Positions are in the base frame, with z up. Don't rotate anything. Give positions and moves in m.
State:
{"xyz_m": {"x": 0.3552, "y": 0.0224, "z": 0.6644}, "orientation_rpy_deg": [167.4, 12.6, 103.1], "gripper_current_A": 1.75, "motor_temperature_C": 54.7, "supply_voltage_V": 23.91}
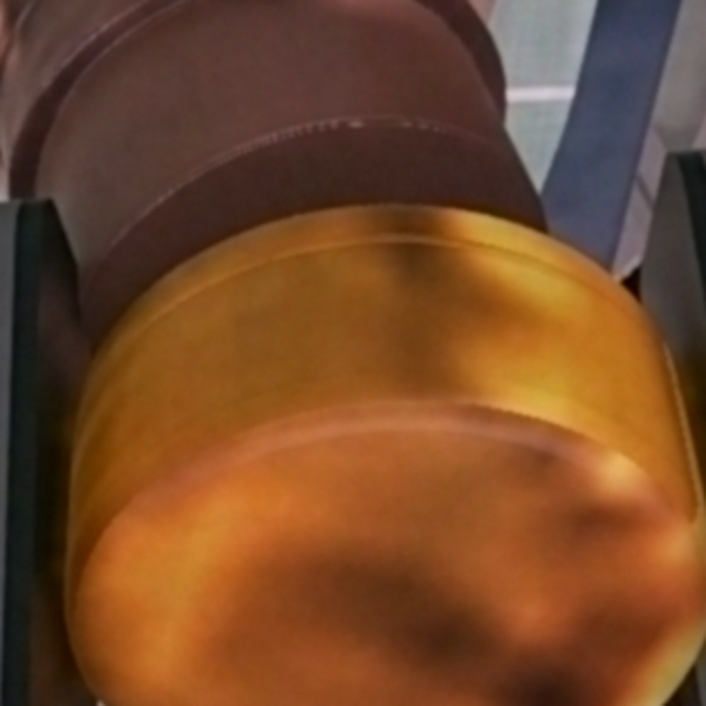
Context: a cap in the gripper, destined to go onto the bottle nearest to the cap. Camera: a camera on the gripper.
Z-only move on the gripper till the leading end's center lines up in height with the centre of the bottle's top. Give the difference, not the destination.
{"x": 0.0000, "y": 0.0000, "z": -0.0127}
